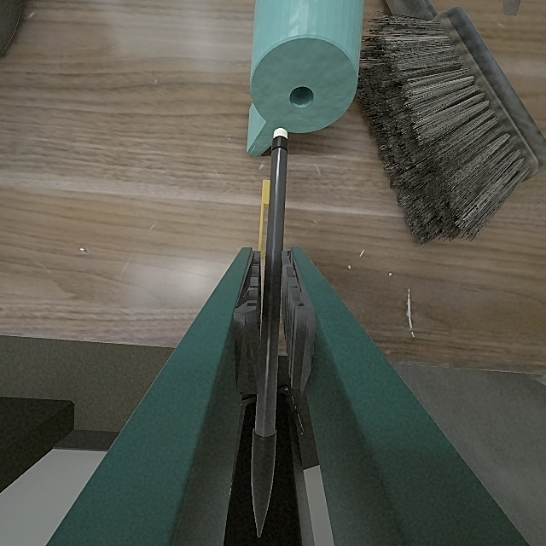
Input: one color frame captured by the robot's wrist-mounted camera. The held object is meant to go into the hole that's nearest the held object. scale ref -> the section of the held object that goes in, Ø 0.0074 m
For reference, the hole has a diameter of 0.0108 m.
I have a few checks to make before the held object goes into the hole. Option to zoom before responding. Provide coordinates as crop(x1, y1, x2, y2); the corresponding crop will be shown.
crop(220, 20, 380, 180)
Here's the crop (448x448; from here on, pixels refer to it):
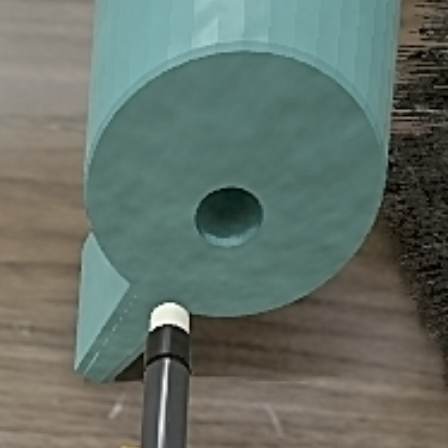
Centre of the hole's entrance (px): (228, 218)
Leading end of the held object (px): (170, 316)
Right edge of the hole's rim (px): (262, 219)
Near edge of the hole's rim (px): (232, 186)
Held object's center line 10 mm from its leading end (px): (167, 371)
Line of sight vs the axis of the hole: 50°
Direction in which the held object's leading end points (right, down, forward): [0.05, -0.99, 0.14]
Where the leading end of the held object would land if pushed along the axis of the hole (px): (177, 214)
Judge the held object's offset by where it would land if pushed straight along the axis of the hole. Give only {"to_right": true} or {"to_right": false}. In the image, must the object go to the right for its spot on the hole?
{"to_right": true}
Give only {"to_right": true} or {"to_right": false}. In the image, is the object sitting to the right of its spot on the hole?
{"to_right": false}
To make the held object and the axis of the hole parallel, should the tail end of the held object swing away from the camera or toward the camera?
Away
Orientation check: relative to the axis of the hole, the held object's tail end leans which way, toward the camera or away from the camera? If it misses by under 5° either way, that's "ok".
Toward
